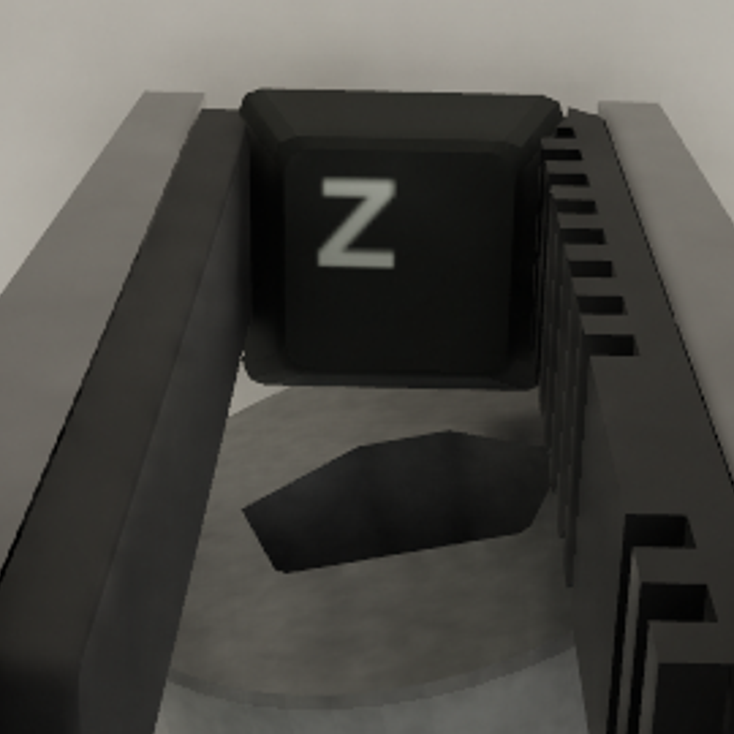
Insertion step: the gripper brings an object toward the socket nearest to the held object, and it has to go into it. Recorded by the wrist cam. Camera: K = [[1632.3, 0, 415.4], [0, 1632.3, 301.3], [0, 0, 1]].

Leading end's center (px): (395, 397)
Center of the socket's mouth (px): (402, 492)
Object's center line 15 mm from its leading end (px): (400, 158)
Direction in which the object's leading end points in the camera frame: [-0.02, 0.92, 0.39]
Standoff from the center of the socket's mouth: 2.8 mm
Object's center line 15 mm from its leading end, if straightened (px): (341, 166)
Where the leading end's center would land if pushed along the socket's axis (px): (405, 437)

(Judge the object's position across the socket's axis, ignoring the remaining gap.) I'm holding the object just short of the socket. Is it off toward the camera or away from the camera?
It's off away from the camera.

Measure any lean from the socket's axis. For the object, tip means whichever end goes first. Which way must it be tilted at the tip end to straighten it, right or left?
right
